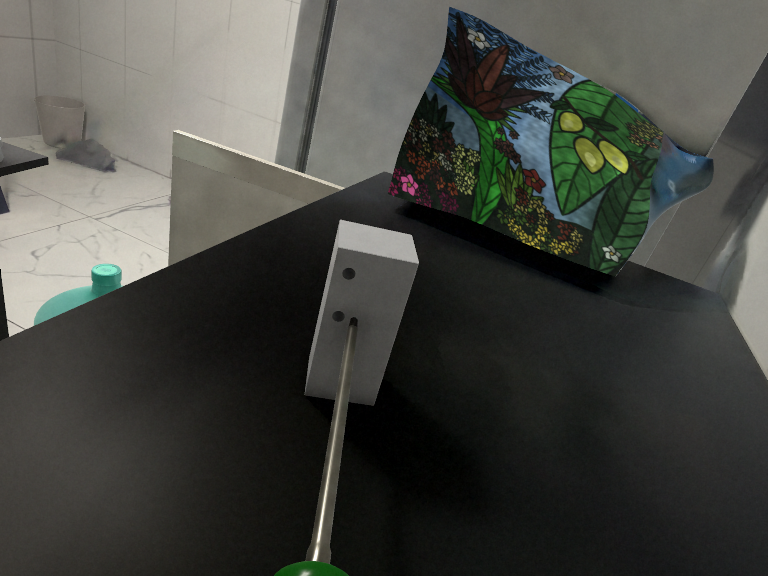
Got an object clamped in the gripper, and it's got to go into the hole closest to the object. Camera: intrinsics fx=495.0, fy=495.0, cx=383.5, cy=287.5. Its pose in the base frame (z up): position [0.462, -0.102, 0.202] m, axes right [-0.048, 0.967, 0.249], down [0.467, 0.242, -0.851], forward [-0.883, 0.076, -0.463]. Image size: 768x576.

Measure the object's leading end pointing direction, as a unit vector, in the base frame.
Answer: [-1.00, -0.01, -0.07]
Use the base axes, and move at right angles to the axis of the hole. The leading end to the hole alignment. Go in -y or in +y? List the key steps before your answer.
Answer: Move right ≈ -8.5 mm, along [-0.10, 0.98, 0.19]
Move away from the camera ≈ 0.7 mm, along [-0.02, 0.19, -0.98]
y: -8.5 × 0.98 + 0.7 × 0.19 = -8.2 mm
Final answer: -y
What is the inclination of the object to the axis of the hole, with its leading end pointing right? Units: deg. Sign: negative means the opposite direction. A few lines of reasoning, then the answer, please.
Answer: Leading end at [354, 317]
50 mm back along its center line: [346, 370]
If it were straight, that would be at [354, 378]
The difference has a component of 8.6 px left
At about 2.24 px/mm, that's 8.6 / 2.24 = 3.8 mm
Its rear end leans asin(3.8 / 50) = 4° that way, so its leading end points right
Final answer: 4
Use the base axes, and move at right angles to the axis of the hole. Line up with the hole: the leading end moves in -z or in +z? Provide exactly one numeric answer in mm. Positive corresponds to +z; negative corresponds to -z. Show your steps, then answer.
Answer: Move right ≈ -8.5 mm, along [-0.10, 0.98, 0.19]
Move away from the camera ≈ 0.7 mm, along [-0.02, 0.19, -0.98]
z: -8.5 × 0.19 + 0.7 × -0.98 = -2.3 mm
Final answer: -2.3
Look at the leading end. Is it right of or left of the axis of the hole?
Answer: Right
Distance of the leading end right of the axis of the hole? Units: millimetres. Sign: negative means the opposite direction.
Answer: 8.5
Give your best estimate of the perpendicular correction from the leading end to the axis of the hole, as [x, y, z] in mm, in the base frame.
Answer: [0.9, -8.2, -2.4]
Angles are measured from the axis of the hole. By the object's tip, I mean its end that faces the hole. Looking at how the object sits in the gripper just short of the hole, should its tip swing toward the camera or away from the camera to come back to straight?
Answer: Its tip should swing 5° toward the camera.
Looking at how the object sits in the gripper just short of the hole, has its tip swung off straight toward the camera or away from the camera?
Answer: Its tip has swung 5° away from the camera.
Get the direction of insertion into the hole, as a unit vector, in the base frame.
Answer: [-0.99, -0.10, 0.00]
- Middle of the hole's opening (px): [338, 316]
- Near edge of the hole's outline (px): [338, 310]
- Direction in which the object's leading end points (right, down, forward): [0.02, -0.41, 0.91]
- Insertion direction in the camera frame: [-0.05, -0.49, 0.87]
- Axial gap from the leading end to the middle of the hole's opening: 2.2 mm
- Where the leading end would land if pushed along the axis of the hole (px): [354, 315]
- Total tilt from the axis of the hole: 7°
